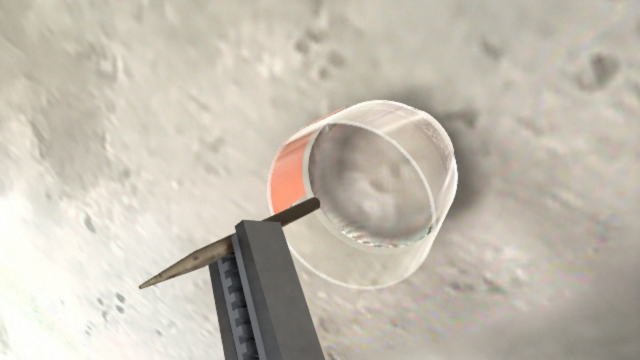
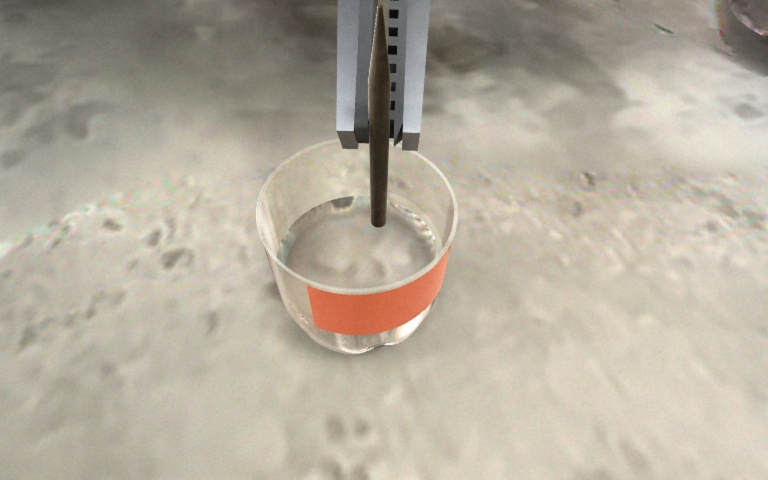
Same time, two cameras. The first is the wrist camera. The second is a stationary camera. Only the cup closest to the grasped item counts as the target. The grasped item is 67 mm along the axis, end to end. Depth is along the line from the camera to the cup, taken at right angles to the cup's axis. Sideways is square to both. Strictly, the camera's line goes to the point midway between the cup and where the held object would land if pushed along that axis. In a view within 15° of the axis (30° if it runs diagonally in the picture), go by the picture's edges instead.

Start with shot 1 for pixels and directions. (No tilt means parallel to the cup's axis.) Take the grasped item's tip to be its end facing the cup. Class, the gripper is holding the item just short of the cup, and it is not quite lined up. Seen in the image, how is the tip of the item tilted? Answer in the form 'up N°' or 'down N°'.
down 8.1°

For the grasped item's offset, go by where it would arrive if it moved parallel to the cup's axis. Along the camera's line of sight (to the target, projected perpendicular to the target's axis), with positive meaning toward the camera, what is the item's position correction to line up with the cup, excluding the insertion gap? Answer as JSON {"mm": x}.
{"mm": 6}

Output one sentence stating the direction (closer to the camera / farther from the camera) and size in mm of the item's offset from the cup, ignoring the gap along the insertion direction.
The item is 6 mm farther from the camera.

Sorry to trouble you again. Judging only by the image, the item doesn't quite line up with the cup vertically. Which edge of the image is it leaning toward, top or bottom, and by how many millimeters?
Top, 8 mm
